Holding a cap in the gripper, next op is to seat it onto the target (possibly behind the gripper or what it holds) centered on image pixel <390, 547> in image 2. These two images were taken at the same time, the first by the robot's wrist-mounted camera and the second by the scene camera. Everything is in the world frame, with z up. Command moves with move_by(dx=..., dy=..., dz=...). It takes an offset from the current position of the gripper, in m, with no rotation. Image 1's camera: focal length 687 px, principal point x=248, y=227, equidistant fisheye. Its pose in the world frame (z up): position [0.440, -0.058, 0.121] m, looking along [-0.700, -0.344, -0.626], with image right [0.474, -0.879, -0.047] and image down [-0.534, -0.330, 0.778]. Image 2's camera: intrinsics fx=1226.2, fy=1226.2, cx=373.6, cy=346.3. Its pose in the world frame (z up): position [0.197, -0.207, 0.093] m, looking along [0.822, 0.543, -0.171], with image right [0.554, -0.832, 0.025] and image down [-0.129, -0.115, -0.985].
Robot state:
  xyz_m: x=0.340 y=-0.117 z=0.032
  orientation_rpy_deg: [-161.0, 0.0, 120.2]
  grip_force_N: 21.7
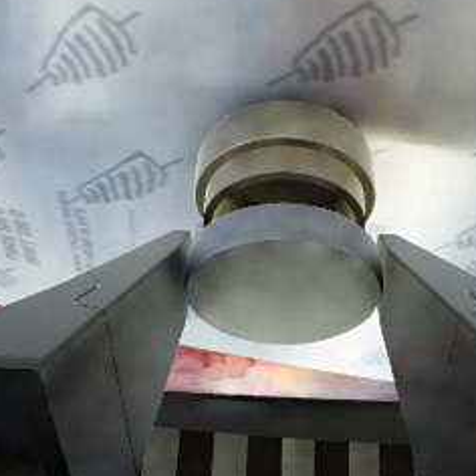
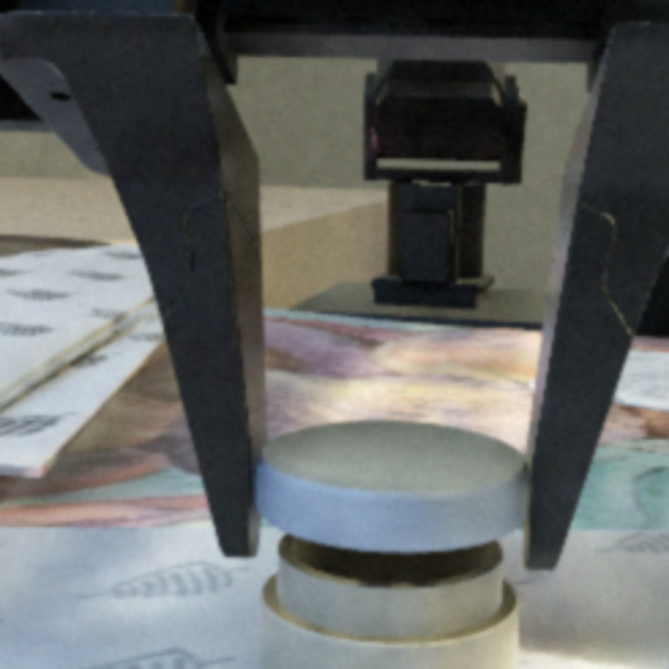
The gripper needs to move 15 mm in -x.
move_by(dx=-0.015, dy=0.000, dz=0.000)
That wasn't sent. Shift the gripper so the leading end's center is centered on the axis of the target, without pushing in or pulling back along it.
move_by(dx=0.002, dy=0.002, dz=0.000)
